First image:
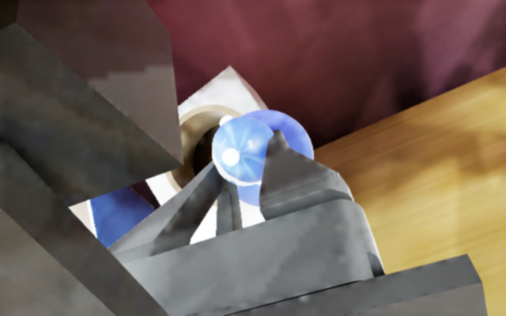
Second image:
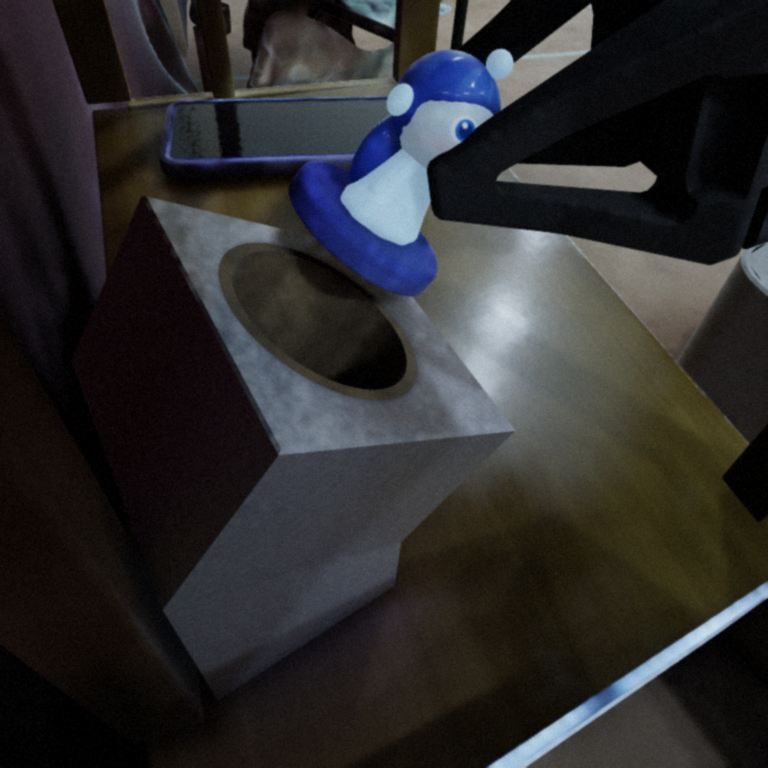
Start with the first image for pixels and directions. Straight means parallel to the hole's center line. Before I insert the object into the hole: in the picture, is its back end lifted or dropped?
Dropped
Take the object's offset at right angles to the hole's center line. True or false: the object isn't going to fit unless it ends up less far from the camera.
False
